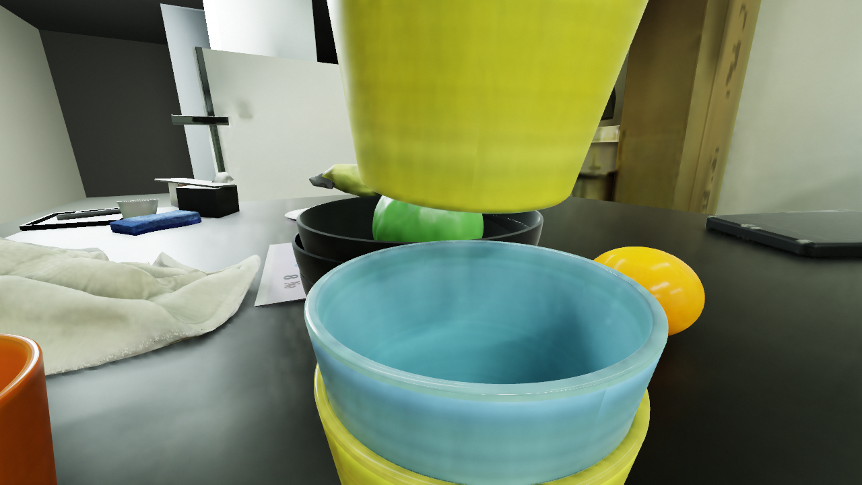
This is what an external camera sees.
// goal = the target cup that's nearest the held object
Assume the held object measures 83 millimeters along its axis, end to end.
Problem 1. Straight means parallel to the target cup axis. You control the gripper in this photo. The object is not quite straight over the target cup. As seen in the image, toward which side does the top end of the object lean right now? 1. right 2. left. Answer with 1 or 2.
1

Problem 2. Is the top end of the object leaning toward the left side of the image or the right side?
Right side

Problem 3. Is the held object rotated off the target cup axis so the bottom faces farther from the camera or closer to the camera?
Farther

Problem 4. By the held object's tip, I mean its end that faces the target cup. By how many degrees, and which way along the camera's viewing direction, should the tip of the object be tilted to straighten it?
8.6° toward the camera

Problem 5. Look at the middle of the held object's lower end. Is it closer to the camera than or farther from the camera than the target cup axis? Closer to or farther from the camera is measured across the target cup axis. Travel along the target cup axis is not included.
Farther

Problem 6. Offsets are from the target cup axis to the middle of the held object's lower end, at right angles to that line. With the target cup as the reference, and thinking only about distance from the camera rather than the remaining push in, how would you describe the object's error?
Further from the camera than the target

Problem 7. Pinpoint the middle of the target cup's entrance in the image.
[473, 281]

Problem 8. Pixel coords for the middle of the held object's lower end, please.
[462, 181]

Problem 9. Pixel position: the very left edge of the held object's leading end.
[364, 173]

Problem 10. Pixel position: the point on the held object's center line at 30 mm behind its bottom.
[474, 55]

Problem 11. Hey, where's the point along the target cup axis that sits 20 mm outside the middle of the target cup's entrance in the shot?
[476, 200]

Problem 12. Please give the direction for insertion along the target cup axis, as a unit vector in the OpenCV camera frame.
[0.01, 0.96, 0.27]

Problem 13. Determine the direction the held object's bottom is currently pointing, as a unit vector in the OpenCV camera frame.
[-0.05, 0.91, 0.41]

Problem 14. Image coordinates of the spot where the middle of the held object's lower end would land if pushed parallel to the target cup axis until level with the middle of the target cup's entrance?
[461, 261]
